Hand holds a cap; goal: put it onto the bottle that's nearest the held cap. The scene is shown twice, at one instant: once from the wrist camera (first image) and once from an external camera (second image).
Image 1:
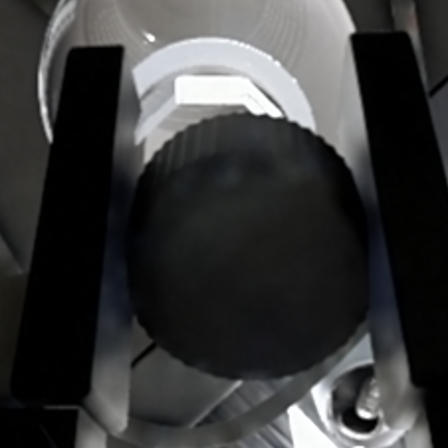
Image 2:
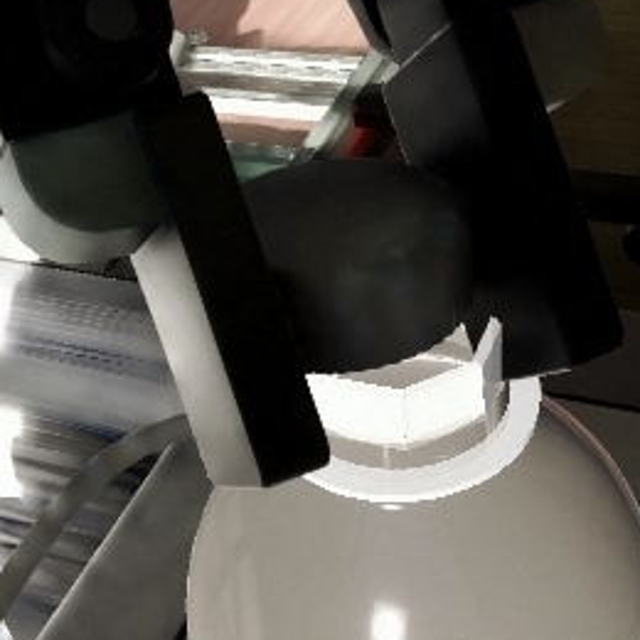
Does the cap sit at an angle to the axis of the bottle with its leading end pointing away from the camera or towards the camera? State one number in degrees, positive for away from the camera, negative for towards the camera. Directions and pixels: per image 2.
-7

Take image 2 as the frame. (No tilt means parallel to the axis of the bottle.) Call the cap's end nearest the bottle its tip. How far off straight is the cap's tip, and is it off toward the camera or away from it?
7°, toward the camera

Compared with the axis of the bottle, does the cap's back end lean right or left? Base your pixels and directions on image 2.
Right

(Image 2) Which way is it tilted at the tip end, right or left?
left

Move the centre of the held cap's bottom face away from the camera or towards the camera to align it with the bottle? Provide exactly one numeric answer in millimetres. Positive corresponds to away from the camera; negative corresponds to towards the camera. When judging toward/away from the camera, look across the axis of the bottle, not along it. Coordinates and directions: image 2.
-2

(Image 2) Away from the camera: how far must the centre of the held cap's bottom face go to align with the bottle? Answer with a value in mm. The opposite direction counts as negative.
-2

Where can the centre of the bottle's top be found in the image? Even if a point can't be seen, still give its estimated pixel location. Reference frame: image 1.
(211, 179)

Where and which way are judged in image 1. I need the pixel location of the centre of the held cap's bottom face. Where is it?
(246, 218)

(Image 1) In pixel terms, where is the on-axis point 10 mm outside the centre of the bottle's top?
(215, 216)

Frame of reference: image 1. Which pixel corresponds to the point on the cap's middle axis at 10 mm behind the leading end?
(248, 269)

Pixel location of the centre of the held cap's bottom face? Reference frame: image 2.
(339, 301)

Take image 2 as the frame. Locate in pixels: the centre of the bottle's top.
(394, 322)

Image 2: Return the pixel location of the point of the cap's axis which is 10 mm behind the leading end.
(331, 222)

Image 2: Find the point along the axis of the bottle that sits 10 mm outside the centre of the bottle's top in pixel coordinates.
(387, 250)

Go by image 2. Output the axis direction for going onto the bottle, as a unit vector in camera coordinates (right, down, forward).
[0.13, 0.77, 0.62]

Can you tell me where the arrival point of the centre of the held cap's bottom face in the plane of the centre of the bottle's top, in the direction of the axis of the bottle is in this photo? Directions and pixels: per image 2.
(341, 315)

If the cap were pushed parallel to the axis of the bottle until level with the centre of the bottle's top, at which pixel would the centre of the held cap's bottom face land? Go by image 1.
(245, 211)

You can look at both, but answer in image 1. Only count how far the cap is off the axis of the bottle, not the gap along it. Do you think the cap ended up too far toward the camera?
No

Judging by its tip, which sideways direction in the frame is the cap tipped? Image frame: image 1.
Right

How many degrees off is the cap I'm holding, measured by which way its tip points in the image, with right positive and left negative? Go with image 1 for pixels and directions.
5°
